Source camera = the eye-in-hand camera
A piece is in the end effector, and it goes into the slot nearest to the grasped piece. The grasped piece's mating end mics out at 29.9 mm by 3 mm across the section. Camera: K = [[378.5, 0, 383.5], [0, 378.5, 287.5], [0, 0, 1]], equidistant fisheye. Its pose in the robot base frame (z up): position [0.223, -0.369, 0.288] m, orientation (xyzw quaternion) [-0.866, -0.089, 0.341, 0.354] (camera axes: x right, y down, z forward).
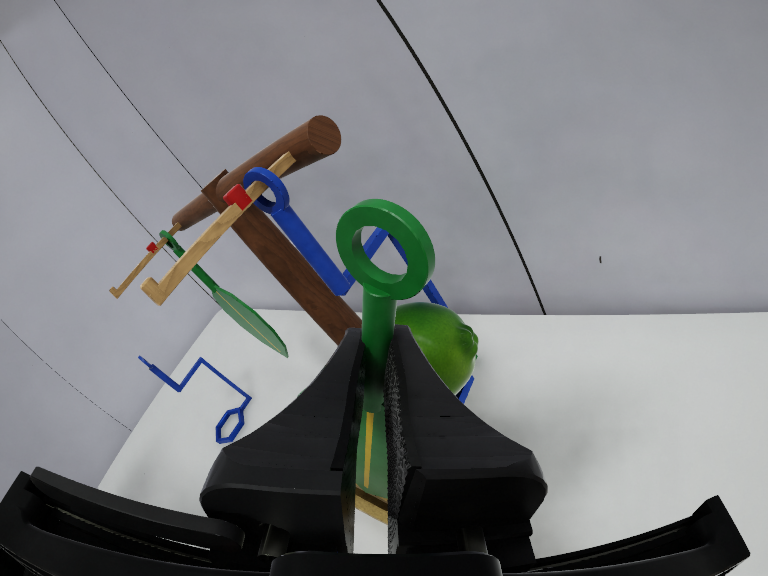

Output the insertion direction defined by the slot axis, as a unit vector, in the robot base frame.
[-0.61, 0.00, -0.79]
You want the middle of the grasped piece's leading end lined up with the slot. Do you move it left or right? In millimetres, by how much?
Left, 0.3 mm
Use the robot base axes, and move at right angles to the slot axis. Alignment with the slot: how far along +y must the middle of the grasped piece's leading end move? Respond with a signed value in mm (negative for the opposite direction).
-2.4
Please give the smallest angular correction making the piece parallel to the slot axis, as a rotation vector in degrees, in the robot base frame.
[9, 4, -7]
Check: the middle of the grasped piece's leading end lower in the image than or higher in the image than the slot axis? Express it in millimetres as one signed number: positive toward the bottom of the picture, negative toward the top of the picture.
-2.5
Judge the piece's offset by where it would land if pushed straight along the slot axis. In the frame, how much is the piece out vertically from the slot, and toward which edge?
2.5 mm, toward the top edge
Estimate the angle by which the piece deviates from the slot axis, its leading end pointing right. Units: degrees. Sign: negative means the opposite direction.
-1
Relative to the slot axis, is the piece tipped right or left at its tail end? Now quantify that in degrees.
Right, 1°
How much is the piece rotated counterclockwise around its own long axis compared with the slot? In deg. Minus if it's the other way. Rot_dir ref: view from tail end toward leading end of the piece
-4
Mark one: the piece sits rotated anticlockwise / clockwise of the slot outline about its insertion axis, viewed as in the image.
clockwise
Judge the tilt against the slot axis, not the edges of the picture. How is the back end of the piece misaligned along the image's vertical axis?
Tilted up
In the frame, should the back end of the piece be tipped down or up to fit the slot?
down
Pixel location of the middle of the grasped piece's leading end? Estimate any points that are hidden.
(367, 490)
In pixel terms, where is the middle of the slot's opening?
(366, 495)
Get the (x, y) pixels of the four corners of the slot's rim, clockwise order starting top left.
(346, 479), (391, 503), (387, 511), (341, 487)
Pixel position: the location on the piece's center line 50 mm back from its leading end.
(368, 462)
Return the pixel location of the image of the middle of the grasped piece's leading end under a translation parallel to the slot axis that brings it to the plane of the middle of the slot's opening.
(367, 492)
